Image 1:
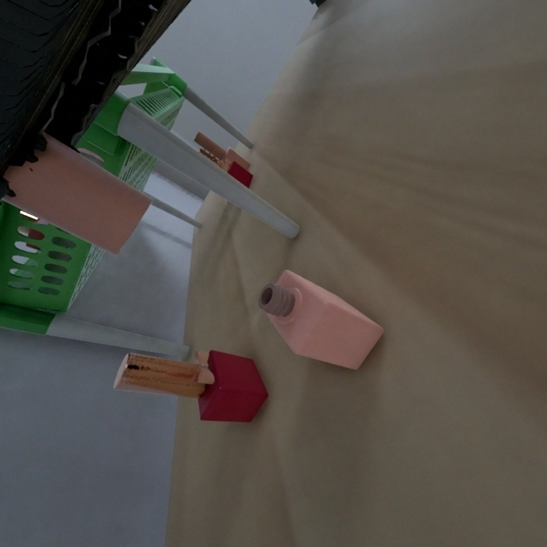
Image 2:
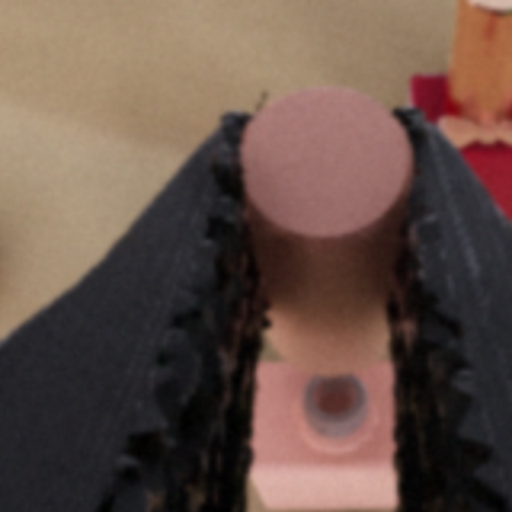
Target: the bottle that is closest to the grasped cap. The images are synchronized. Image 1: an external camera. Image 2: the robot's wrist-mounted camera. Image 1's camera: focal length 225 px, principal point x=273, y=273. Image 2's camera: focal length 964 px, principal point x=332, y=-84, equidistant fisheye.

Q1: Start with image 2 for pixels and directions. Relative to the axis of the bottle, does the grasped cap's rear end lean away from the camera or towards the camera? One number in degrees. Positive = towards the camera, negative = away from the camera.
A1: +6
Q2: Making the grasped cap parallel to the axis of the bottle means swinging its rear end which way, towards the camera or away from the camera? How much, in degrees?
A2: 6° away
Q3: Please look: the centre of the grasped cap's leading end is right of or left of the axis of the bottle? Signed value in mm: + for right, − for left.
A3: +1
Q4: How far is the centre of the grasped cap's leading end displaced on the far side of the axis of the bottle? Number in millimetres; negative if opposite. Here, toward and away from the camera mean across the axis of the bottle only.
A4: -3
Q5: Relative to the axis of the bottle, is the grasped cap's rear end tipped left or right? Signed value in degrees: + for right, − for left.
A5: 0
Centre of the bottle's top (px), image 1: x=266, y=296
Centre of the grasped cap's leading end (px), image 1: x=135, y=227
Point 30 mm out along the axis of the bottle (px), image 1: x=187, y=262
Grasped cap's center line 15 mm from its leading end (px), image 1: x=66, y=189
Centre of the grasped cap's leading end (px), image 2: x=331, y=310
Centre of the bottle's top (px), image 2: x=334, y=395
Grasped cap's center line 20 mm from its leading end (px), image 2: x=328, y=256
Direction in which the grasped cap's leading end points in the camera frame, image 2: [0.01, 0.65, 0.76]
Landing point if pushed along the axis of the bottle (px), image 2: x=340, y=413
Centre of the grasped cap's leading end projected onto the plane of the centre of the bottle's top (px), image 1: x=269, y=287
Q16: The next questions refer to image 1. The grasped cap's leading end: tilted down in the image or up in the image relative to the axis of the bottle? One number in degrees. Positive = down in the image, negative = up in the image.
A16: +6
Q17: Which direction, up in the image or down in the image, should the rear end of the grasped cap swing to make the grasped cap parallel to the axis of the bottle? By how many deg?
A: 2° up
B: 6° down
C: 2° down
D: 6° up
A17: B
